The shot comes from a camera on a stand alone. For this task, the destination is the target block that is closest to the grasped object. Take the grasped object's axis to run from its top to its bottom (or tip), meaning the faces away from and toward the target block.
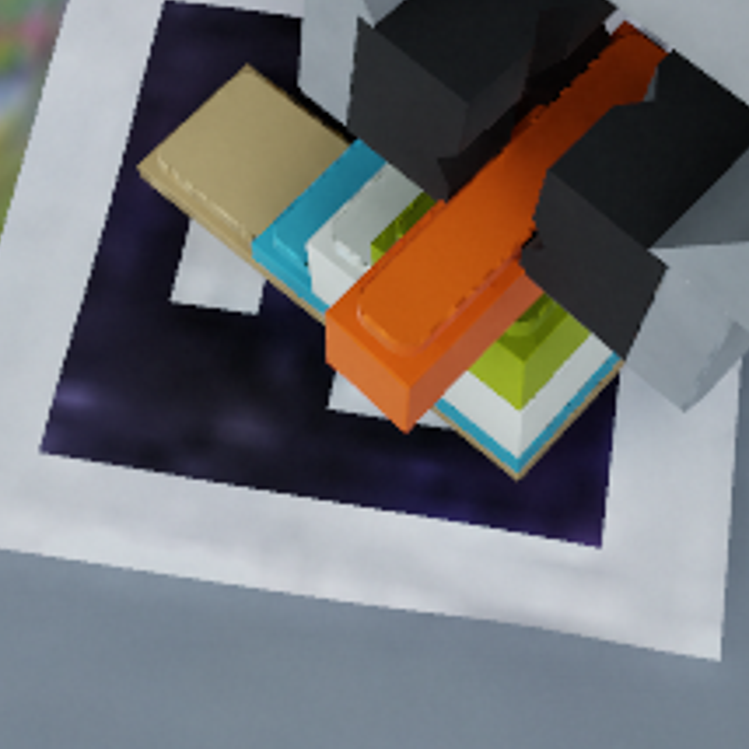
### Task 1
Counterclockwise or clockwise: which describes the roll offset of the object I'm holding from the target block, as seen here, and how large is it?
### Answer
Clockwise, 2°.
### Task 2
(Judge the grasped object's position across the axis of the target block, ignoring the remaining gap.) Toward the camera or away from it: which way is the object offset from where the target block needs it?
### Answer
Toward
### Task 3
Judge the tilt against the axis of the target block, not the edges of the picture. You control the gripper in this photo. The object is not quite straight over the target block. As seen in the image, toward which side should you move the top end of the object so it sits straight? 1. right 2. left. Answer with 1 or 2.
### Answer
2
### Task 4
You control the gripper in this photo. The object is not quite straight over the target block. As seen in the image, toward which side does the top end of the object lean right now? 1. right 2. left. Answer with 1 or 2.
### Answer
1
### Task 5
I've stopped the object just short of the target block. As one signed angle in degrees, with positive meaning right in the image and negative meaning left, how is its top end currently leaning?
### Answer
3°
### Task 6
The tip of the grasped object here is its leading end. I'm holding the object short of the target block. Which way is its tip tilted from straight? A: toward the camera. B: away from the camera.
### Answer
B
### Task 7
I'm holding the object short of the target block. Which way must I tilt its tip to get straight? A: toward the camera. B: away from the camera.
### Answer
A
